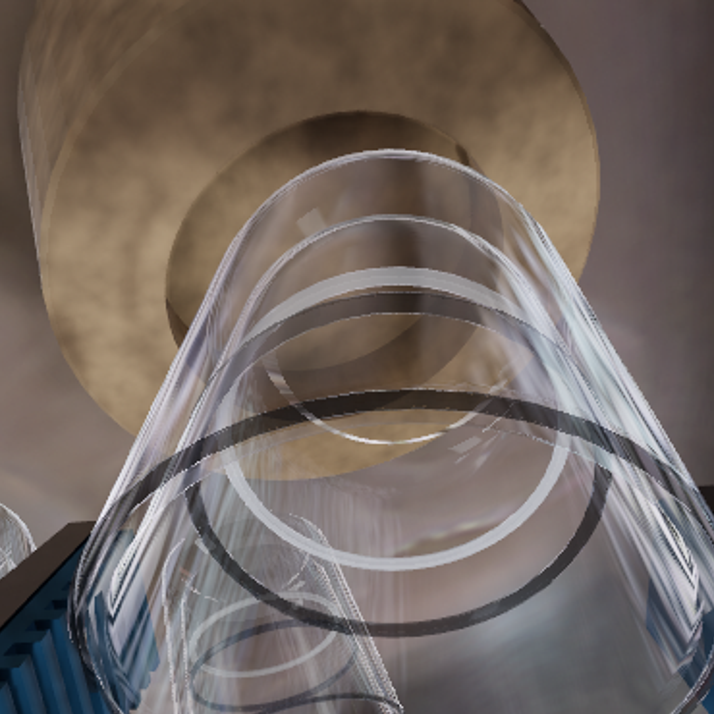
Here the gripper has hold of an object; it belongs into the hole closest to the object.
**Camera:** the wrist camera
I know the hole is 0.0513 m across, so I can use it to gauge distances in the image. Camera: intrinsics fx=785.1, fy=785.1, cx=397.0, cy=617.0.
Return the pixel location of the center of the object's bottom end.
(390, 331)

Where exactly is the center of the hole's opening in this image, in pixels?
(342, 294)

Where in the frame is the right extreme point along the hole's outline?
(501, 214)

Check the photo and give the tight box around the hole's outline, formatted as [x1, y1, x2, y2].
[165, 111, 503, 421]

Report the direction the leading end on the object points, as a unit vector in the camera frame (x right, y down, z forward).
[-0.03, -0.75, 0.66]

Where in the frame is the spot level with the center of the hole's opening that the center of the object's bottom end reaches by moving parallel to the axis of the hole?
(365, 275)

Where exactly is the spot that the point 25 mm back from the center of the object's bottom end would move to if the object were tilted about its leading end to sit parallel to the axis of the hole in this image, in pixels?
(450, 463)

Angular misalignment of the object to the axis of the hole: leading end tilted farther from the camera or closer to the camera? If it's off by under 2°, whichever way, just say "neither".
Farther

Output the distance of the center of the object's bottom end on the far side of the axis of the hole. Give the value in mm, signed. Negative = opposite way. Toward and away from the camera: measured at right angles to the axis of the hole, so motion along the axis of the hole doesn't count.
-1

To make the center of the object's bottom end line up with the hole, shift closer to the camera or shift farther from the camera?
Farther

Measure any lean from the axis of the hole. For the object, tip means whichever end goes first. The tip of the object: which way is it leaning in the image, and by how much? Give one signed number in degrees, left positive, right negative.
-11°
